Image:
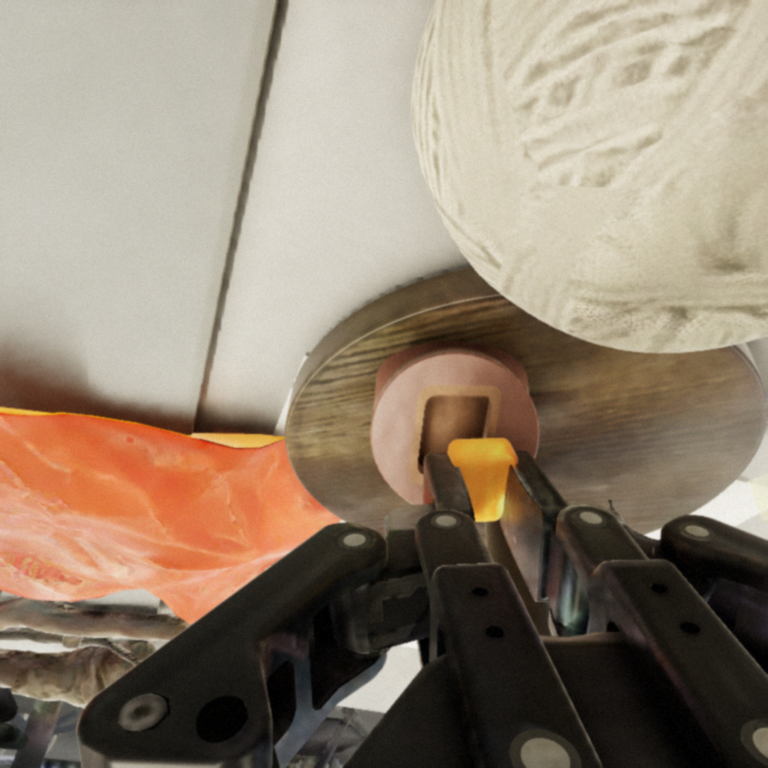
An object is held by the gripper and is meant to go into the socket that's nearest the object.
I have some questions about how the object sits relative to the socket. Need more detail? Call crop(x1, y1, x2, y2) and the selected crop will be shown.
crop(360, 330, 570, 540)
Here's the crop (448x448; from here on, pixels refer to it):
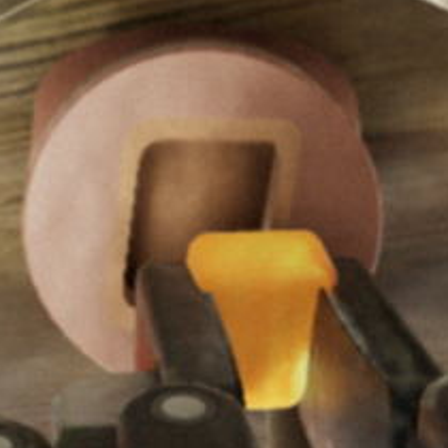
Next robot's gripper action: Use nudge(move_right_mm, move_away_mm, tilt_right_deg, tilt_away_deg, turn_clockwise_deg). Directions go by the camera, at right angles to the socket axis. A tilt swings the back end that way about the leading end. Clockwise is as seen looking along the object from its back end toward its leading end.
nudge(-2.9, -7.3, 0, -18, 0)
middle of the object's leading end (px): (241, 292)
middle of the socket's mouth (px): (201, 226)
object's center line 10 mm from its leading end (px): (254, 342)
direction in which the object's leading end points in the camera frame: [-0.04, -0.48, 0.88]
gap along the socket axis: 8 mm
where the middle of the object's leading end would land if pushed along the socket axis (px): (235, 272)
